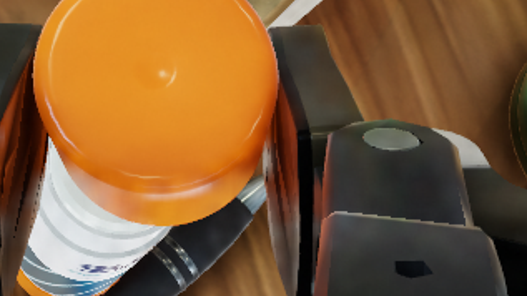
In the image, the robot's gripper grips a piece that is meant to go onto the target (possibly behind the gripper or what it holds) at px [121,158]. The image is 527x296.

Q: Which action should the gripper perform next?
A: Tilt the piece's rear end 10 deg right, pivoting on its bottom. Shift the piece 2.3 mm toward the top of the picture. Then push it straight on.
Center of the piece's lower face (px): [159, 120]
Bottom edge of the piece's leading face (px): [160, 228]
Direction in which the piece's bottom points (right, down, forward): [0.03, 0.37, 0.93]
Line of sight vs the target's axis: 15 deg
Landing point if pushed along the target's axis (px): [120, 172]
